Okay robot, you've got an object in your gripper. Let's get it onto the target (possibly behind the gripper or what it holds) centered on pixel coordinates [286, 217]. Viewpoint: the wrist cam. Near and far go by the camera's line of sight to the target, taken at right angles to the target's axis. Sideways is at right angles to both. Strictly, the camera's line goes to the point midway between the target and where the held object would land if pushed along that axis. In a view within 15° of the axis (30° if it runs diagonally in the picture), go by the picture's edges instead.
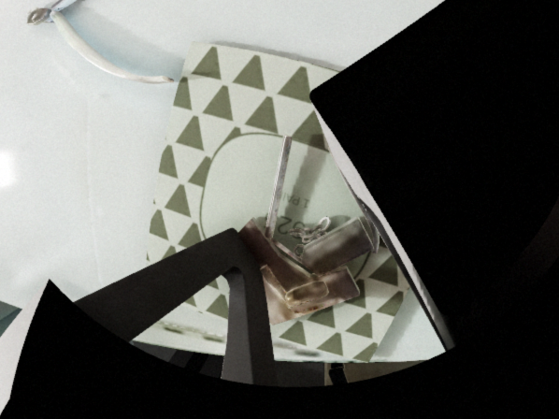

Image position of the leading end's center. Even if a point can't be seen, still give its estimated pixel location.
[301, 243]

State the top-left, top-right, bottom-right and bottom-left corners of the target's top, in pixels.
[190, 35], [476, 120], [368, 366], [142, 289]

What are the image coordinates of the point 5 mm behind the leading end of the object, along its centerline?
[299, 249]

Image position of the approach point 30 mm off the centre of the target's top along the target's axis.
[265, 253]

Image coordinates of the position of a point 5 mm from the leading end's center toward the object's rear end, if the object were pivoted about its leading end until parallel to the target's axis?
[299, 249]

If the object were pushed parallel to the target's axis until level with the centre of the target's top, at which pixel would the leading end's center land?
[301, 243]

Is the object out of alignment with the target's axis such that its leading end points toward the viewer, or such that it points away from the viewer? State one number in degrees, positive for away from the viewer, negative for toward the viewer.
0

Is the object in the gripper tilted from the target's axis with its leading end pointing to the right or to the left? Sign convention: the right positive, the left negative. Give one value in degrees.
0

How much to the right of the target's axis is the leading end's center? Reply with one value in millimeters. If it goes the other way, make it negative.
7

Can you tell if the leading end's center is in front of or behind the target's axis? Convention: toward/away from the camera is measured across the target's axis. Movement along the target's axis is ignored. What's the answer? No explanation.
behind

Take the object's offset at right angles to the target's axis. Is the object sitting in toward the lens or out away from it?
out
